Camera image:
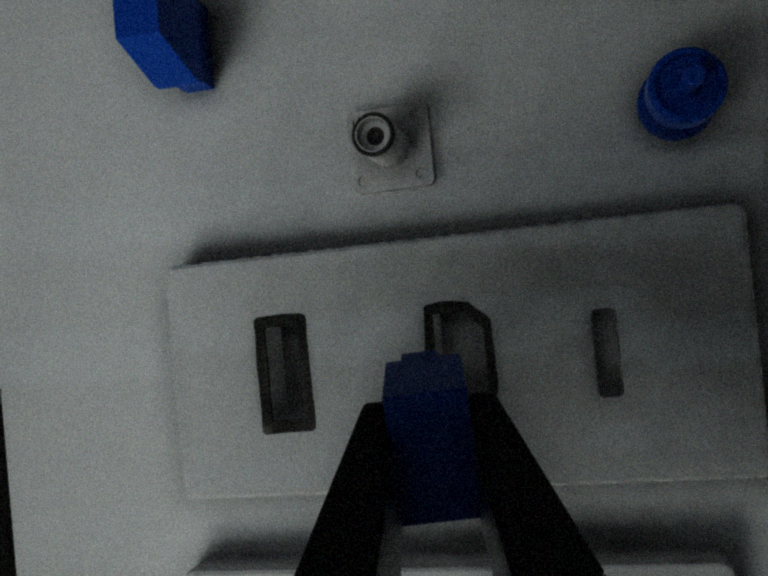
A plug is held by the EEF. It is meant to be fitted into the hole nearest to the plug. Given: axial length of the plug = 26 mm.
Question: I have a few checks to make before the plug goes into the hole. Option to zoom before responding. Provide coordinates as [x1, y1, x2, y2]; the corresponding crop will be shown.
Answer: [250, 240, 540, 530]
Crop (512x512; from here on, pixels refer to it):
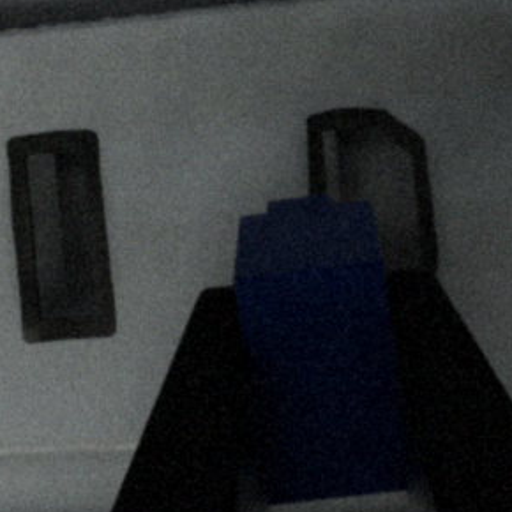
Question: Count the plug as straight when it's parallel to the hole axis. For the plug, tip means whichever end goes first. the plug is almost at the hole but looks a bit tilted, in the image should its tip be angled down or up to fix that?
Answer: its tip should be angled down.
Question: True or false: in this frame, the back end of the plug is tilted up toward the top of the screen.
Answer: False
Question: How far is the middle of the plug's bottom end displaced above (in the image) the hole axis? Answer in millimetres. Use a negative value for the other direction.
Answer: -5
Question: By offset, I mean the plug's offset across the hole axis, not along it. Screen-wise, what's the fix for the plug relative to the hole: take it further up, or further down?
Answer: Take it further up on the screen.
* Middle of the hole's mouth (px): (369, 209)
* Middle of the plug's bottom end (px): (317, 272)
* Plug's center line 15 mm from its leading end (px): (321, 332)
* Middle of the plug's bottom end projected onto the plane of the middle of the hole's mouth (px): (337, 256)
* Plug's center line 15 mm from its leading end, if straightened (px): (291, 295)
